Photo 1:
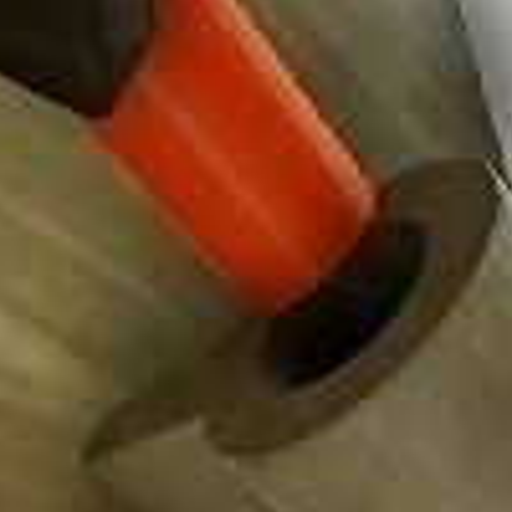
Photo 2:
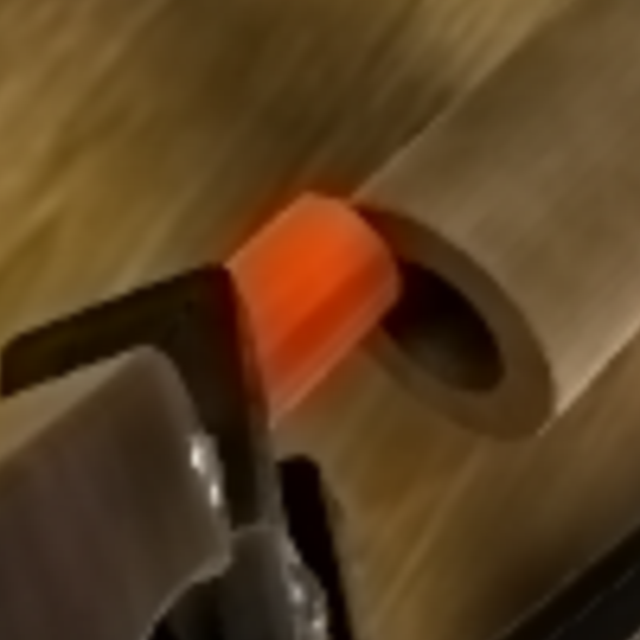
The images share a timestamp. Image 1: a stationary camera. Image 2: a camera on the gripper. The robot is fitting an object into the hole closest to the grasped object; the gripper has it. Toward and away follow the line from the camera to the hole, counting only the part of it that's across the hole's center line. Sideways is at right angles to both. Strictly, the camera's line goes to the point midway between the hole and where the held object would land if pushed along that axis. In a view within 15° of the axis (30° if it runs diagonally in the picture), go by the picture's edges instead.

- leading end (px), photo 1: (311, 251)
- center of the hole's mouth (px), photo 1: (338, 303)
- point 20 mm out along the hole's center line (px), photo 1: (133, 61)
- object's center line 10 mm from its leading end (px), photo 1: (226, 148)
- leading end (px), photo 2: (347, 250)
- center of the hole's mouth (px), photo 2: (434, 326)
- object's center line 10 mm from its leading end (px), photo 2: (280, 312)
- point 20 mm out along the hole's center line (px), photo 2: (301, 460)
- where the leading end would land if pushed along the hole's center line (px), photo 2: (348, 249)
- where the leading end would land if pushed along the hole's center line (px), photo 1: (312, 252)
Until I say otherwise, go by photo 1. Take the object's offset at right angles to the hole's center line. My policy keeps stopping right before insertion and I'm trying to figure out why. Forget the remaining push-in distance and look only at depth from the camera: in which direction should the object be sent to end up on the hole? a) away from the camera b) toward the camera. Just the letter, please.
b
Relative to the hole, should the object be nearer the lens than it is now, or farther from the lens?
Nearer
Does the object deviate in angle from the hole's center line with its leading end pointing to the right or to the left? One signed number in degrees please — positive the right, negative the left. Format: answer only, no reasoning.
0
